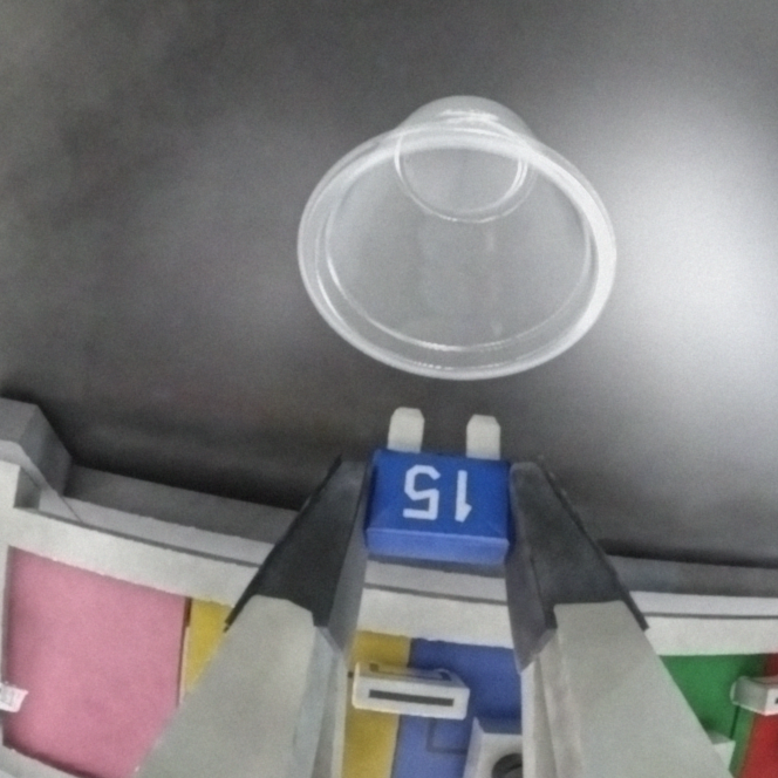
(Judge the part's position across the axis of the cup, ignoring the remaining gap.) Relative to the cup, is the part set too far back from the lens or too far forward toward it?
Too far back from the lens, 23.3 mm.
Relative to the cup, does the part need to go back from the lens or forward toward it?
Forward toward the lens, 23.3 mm.
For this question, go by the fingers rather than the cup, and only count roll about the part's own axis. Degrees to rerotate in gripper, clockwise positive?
-3°
